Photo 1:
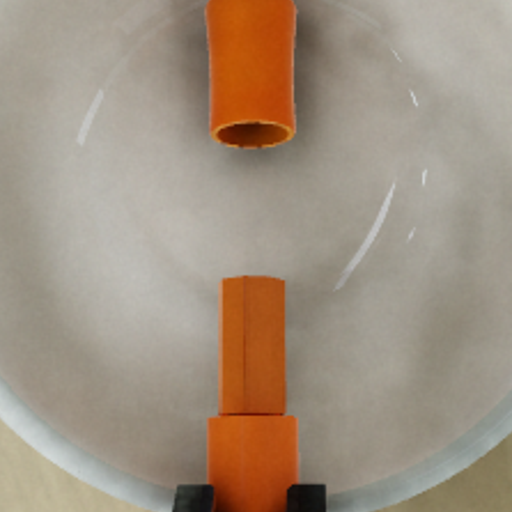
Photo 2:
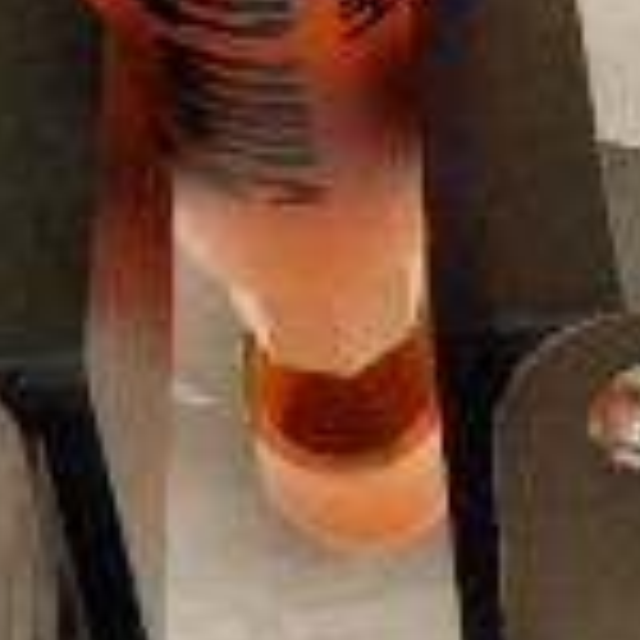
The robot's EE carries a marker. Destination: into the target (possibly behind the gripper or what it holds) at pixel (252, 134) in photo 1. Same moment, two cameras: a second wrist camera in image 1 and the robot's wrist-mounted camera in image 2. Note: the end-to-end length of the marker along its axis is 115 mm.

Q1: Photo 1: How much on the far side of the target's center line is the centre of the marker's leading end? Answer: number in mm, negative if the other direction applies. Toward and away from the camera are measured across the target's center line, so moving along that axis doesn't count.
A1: -1.8

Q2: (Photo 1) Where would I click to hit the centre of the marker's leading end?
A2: (251, 282)

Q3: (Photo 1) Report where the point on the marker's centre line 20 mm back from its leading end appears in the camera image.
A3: (251, 382)

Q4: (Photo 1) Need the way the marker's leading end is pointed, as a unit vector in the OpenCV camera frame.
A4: [0.00, -0.99, 0.13]

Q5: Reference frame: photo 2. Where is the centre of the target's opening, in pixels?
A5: (343, 367)

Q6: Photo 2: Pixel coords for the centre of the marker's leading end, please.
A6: (329, 283)

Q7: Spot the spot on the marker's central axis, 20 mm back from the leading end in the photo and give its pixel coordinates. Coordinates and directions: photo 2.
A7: (312, 195)

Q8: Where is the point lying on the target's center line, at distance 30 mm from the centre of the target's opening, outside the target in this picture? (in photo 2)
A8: (320, 262)

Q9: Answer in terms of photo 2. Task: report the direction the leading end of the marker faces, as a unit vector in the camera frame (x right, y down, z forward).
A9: [0.07, 0.39, 0.92]

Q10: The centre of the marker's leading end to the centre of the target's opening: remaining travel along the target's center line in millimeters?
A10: 31.0 mm

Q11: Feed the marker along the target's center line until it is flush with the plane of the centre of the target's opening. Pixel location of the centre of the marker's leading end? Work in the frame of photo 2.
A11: (351, 388)

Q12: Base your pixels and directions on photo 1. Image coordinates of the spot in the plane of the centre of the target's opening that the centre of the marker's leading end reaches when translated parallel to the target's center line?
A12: (249, 131)
